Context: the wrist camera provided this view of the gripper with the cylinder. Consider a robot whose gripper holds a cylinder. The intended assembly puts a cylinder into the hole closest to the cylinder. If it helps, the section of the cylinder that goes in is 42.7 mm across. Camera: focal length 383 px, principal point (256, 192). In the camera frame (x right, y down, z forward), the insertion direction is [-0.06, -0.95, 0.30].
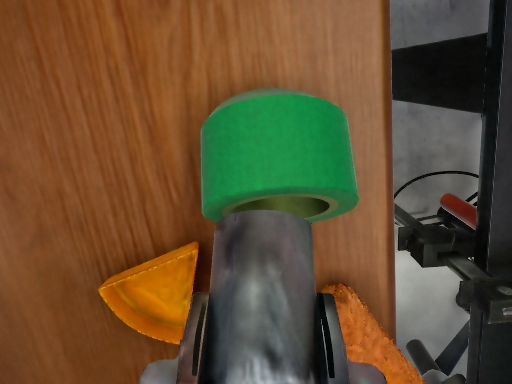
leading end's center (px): (263, 230)
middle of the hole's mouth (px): (279, 210)
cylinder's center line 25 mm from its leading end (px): (262, 287)
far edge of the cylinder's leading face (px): (265, 247)
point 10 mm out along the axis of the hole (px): (281, 231)
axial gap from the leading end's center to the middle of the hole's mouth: 11.4 mm
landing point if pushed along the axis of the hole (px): (262, 205)
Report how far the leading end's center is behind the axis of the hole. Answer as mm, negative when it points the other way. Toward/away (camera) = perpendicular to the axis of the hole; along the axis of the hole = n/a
-11.6
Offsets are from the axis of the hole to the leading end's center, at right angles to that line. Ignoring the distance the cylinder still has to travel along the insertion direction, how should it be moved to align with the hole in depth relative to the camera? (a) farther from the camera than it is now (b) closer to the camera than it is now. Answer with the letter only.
a
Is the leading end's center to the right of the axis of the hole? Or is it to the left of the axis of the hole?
left
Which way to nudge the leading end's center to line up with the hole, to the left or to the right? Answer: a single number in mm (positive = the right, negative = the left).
8.1
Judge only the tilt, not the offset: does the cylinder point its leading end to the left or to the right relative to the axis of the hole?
right
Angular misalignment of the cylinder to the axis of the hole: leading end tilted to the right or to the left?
right
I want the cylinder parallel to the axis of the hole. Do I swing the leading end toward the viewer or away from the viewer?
toward
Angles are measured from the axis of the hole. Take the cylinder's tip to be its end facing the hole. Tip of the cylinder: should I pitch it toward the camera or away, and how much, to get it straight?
Toward, 11°
